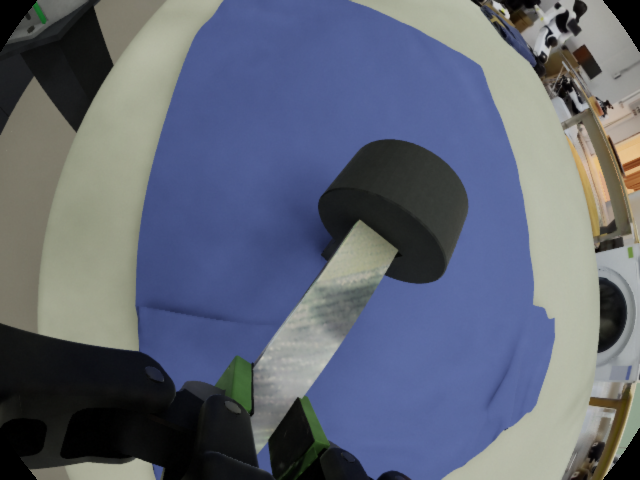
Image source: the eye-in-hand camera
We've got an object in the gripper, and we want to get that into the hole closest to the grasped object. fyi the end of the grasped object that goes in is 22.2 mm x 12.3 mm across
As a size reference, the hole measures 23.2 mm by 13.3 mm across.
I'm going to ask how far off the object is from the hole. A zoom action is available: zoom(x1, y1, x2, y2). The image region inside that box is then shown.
zoom(220, 170, 460, 410)
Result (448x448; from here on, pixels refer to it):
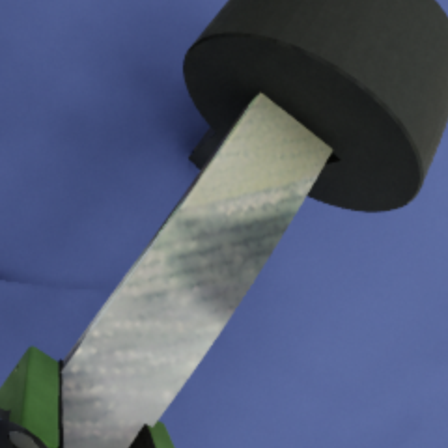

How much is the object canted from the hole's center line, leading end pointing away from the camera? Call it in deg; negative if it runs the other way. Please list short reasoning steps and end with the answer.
If it were straight, the object would be seen about 63° from end-on
It's seen about 64° from end-on
Its back end leans 64 - 63 = 1° further from the camera, so its leading end points nearer to the camera
Answer: -1

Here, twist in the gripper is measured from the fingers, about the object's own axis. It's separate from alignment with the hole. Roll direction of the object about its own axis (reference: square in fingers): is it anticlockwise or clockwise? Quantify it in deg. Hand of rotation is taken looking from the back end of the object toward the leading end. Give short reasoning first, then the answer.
Across its leading end, its midline runs from (252, 100) to (321, 155)
Square in the fingers, that would run from (253, 99) to (319, 155)
So it's rolled about 5° anticlockwise
Answer: 5° anticlockwise

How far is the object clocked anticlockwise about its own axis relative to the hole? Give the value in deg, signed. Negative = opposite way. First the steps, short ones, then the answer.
Across its leading end, its midline runs from (252, 100) to (321, 155)
Matched to the hole, that would run from (253, 99) to (319, 155)
So it's rolled about 6° anticlockwise
Answer: +6

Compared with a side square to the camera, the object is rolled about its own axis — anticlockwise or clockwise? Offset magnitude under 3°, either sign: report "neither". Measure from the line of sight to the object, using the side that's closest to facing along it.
Clockwise
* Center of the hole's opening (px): (294, 136)
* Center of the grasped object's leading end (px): (287, 128)
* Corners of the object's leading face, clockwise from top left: (243, 107), (261, 92), (333, 150), (310, 159)
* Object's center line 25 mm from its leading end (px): (233, 211)
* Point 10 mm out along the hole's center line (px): (274, 168)

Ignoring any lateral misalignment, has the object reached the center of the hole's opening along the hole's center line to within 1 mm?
Yes
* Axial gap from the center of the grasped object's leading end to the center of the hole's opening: 0.5 mm
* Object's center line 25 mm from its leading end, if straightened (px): (234, 212)
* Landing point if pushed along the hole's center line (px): (288, 126)
